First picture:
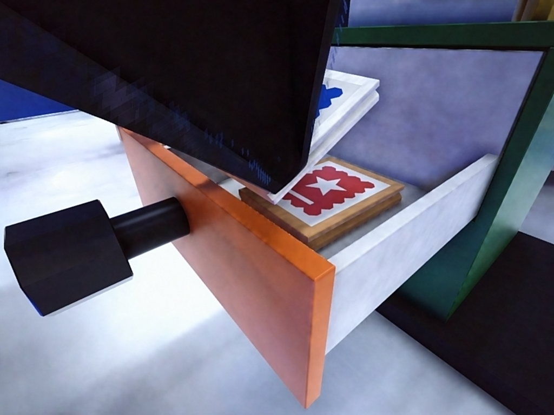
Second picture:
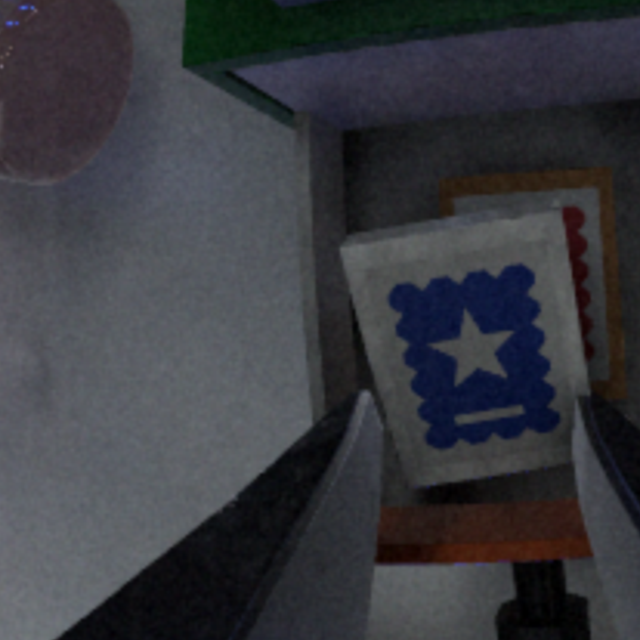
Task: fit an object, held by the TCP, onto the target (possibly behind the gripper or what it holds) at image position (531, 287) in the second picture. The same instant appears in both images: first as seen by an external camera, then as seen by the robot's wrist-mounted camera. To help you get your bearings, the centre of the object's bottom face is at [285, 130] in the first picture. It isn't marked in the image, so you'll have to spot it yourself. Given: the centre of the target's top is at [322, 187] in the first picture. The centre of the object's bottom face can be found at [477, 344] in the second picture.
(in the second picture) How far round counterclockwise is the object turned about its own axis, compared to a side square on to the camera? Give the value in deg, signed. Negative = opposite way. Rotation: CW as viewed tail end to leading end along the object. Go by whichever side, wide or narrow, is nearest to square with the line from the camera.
12
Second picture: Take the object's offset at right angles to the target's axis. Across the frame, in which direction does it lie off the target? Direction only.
left
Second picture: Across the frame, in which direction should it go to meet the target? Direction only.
right
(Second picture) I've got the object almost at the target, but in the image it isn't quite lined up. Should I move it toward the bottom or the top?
top
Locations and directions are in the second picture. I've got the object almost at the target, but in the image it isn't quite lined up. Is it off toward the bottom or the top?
bottom
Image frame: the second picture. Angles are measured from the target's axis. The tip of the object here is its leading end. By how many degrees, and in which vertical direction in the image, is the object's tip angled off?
23° up
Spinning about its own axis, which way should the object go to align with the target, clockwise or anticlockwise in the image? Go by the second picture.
It should go clockwise.
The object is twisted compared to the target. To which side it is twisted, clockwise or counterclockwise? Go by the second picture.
Counterclockwise
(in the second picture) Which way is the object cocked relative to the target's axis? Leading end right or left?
Left
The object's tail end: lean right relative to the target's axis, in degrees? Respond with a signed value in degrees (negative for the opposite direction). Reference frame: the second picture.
9
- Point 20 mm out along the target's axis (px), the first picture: [327, 122]
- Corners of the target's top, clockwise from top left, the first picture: [237, 188], [331, 156], [407, 185], [307, 238]
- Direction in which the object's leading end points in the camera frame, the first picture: [0.25, 0.58, 0.77]
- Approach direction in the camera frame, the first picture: [0.02, 0.85, 0.53]
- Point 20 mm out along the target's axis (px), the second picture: [517, 285]
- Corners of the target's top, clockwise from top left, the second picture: [440, 176], [614, 165], [627, 401], [450, 408]
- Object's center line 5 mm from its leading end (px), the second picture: [476, 359]
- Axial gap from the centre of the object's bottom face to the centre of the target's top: 18.0 mm
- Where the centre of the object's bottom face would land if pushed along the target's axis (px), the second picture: [495, 339]
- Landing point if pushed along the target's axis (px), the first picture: [286, 187]
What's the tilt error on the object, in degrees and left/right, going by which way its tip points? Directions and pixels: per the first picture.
11° right
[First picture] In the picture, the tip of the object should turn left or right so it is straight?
left
